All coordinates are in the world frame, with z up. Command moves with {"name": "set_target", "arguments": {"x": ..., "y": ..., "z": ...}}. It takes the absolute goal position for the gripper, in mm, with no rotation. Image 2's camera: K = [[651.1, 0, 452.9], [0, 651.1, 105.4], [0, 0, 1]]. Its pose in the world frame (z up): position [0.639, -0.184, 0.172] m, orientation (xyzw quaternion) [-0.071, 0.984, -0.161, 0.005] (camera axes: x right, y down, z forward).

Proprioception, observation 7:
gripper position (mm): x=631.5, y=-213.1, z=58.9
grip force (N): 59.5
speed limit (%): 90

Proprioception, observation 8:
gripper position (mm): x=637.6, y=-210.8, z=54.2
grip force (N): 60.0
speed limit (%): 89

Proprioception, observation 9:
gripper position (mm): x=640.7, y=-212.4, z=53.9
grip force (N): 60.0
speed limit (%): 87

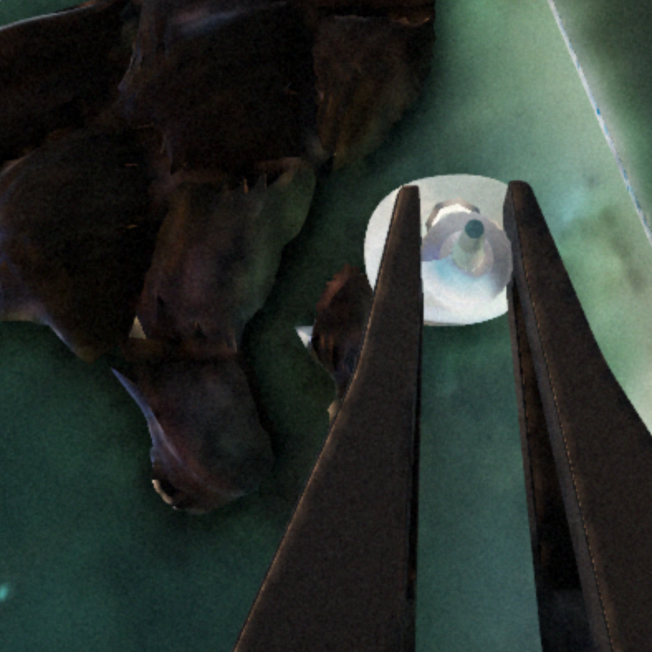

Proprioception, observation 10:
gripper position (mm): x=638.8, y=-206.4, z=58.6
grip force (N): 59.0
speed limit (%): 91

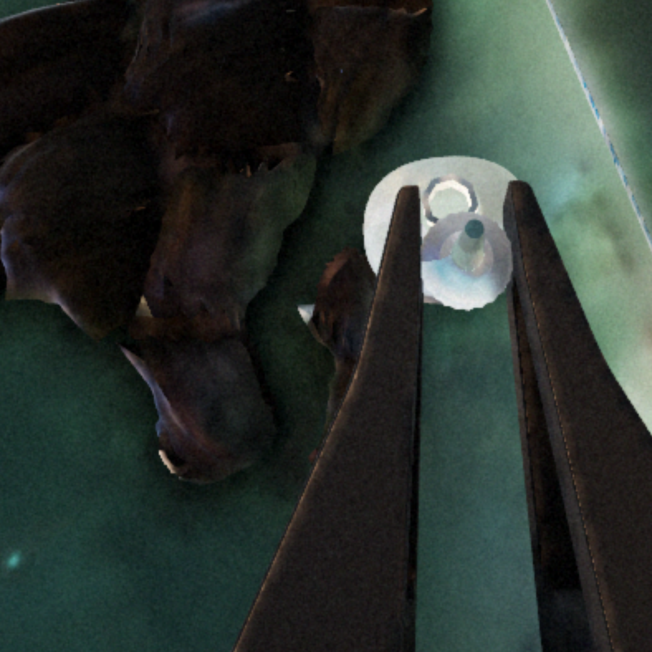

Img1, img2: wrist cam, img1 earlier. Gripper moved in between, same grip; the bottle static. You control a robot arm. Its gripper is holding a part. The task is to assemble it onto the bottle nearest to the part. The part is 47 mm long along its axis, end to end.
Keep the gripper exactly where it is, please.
{"name": "set_target", "arguments": {"x": 638.8, "y": -206.4, "z": 58.6}}

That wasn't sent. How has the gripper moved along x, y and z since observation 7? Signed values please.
x=7.3, y=6.7, z=-0.3
